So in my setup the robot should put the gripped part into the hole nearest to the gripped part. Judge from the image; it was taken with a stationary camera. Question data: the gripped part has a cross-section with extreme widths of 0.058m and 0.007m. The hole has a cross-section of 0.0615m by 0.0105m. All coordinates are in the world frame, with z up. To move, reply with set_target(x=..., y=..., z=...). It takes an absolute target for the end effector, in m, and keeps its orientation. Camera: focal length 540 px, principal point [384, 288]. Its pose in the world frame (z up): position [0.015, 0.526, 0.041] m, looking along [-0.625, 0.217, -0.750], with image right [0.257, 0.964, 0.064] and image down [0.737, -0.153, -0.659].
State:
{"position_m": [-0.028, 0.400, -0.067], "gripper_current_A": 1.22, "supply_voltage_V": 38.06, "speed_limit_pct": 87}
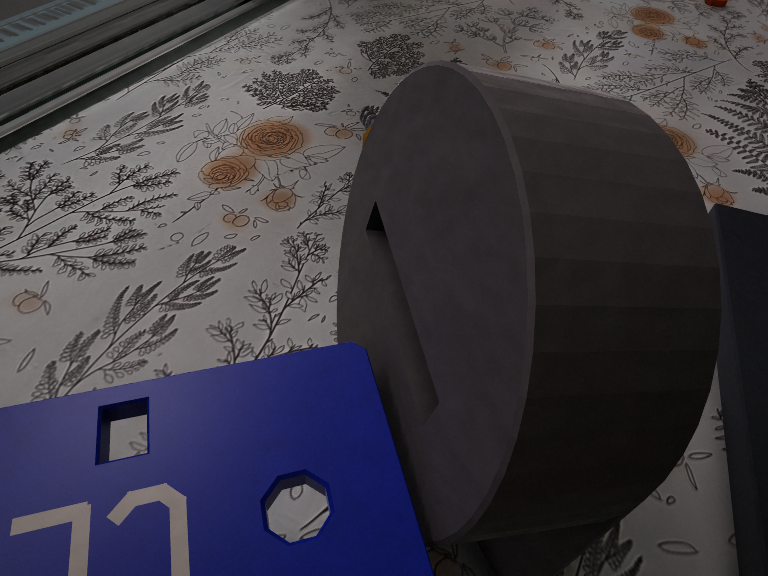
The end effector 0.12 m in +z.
set_target(x=-0.028, y=0.400, z=0.053)
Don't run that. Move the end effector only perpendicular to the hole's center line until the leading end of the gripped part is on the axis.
set_target(x=-0.061, y=0.404, z=-0.054)
